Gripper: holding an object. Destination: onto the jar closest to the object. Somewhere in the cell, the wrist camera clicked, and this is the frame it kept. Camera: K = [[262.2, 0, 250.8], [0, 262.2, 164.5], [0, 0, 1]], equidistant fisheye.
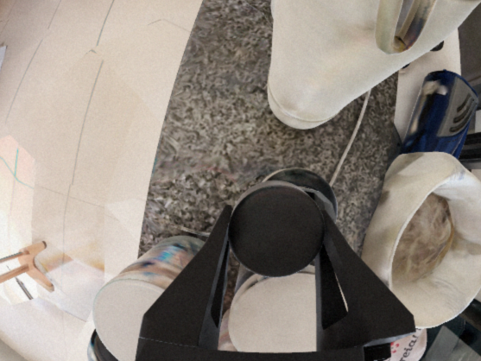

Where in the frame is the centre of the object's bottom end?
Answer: [274, 222]
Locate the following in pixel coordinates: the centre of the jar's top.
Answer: [304, 221]
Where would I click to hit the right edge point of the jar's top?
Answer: [336, 220]
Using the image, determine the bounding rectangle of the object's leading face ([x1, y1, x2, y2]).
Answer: [231, 180, 316, 261]
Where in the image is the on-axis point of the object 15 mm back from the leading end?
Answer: [277, 231]
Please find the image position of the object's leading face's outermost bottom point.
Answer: [273, 262]
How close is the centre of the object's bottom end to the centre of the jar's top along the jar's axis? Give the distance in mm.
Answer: 17.8 mm
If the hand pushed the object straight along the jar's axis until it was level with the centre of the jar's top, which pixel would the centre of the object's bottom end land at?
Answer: [272, 217]
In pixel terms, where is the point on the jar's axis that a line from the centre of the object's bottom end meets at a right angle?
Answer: [310, 227]
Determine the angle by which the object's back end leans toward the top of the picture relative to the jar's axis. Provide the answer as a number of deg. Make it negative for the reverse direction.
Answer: -5.2
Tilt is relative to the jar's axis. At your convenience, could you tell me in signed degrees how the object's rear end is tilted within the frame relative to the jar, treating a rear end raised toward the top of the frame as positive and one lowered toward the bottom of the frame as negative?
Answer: -5.2°
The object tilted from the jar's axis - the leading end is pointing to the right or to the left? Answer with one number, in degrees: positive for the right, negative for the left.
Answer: -1.0
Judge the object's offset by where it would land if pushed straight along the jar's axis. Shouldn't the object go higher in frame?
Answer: No
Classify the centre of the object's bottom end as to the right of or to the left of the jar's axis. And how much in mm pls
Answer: Left, 19.9 mm
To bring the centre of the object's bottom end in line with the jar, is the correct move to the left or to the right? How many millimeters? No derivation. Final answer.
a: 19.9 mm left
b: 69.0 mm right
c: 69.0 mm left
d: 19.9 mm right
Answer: d
